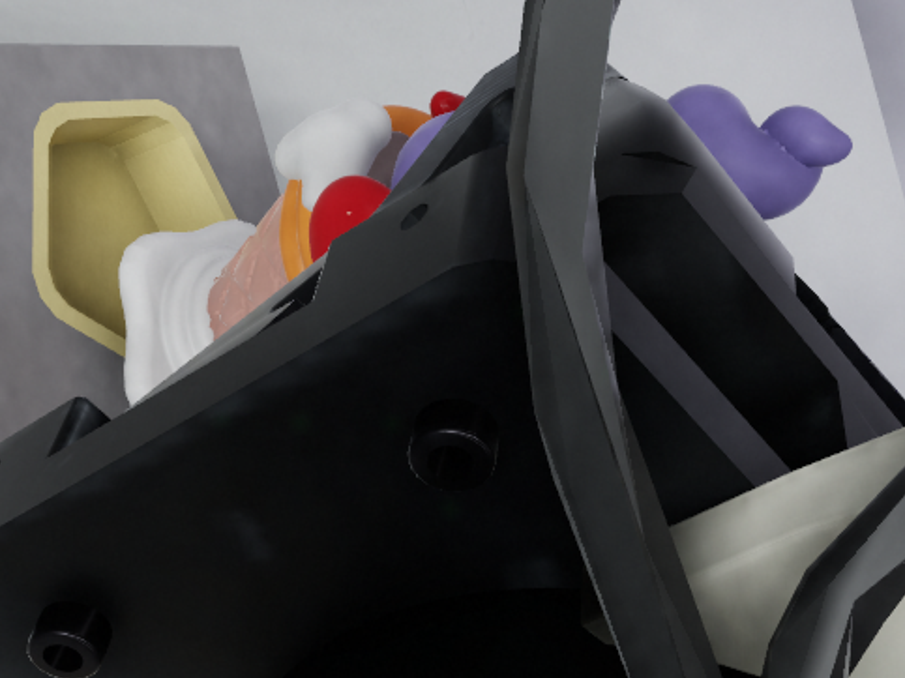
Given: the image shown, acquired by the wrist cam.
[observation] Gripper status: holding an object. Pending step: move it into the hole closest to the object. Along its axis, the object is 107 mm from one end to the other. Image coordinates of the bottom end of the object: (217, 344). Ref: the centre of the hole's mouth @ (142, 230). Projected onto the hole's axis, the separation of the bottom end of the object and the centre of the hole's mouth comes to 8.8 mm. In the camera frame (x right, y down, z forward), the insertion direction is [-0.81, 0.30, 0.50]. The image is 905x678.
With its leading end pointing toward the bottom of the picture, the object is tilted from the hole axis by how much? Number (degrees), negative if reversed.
5
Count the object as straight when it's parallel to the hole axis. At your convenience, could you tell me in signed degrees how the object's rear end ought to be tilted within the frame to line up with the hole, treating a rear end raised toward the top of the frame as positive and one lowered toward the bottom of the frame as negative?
-5°
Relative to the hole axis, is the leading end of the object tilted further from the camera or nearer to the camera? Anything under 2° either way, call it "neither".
Further
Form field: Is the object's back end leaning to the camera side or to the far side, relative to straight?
The back end leans 4° to the camera side.
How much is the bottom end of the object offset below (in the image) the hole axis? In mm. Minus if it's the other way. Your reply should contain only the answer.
21
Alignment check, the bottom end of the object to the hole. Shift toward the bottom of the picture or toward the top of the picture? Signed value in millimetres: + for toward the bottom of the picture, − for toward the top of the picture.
-21
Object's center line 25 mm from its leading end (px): (325, 294)
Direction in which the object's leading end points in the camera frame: [-0.74, 0.38, 0.56]
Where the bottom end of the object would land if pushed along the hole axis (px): (177, 356)
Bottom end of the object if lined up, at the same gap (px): (181, 215)
